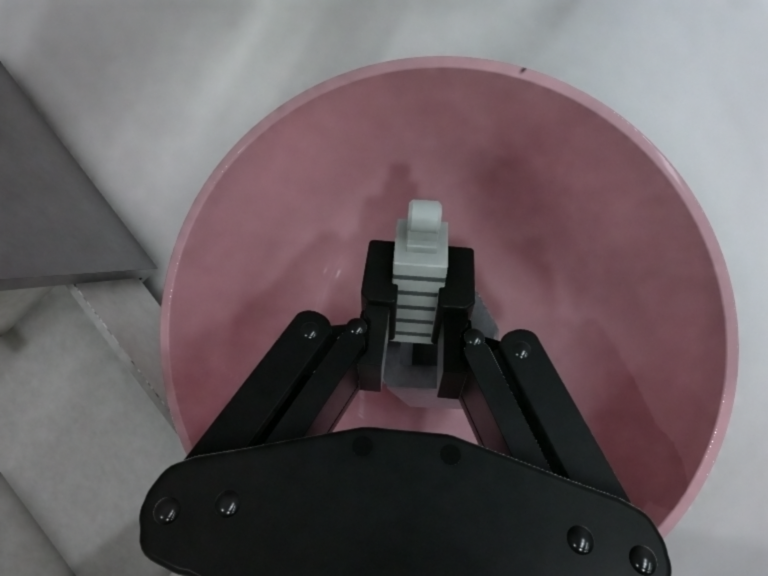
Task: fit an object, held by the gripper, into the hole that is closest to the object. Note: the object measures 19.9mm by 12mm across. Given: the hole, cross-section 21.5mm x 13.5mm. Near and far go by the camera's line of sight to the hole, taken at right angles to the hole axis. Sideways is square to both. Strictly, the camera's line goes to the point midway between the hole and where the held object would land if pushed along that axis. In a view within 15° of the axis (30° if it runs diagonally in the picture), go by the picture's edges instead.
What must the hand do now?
Tilt the object's tail end 17° left and 14° to the near side, pivoting on its leading end. Move the object 1 mm right and 4 mm to the near side. Then guide it straight in.

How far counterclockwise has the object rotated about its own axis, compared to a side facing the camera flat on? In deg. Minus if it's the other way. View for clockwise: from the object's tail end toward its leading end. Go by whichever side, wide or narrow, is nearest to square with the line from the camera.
3

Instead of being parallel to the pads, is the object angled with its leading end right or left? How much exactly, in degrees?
0°

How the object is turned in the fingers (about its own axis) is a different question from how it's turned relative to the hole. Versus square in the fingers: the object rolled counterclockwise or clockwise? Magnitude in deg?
1° counterclockwise

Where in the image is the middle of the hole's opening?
(426, 326)

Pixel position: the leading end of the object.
(413, 311)

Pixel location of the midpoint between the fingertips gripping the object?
(419, 261)

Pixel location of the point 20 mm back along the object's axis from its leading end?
(419, 263)

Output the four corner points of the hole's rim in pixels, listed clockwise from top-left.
(404, 289), (451, 290), (449, 366), (399, 364)

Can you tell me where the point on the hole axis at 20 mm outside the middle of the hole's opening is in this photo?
(417, 306)

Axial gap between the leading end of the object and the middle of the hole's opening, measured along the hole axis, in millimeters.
5 mm

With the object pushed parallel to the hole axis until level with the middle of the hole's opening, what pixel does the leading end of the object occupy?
(416, 316)

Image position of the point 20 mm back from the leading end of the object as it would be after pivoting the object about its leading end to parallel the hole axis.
(402, 288)
